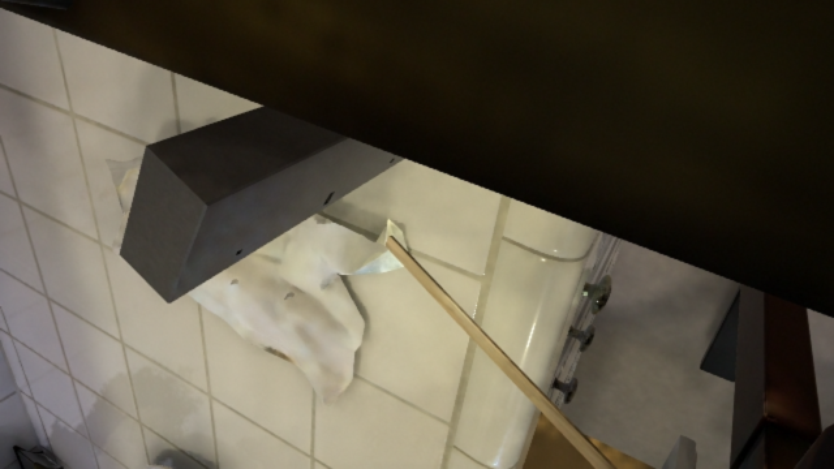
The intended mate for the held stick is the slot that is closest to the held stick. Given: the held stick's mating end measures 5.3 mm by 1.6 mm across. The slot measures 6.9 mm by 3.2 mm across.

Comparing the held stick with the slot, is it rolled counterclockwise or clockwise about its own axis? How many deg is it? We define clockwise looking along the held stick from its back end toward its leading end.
Can't tell exactly from this view: somewhere between 7 deg clockwise and 33 deg counterclockwise. I'd look again from closer, or from another side.
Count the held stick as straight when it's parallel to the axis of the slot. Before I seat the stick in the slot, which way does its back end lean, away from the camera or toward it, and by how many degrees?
Toward the camera, by 18 degrees.
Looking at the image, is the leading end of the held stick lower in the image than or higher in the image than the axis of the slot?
Higher
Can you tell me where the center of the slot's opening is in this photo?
(328, 198)
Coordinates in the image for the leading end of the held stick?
(388, 240)
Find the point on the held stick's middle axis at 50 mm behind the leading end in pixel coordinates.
(488, 344)
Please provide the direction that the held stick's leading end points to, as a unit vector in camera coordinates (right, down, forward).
[-0.65, -0.65, 0.40]
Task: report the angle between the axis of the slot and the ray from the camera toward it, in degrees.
76 deg
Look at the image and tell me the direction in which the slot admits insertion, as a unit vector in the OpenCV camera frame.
[-0.73, -0.68, 0.09]
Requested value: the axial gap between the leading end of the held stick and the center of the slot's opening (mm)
26.3 mm
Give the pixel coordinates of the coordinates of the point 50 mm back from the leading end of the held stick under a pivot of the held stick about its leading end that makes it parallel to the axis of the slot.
(493, 340)
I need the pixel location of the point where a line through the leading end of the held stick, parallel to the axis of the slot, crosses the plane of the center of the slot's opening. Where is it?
(334, 189)
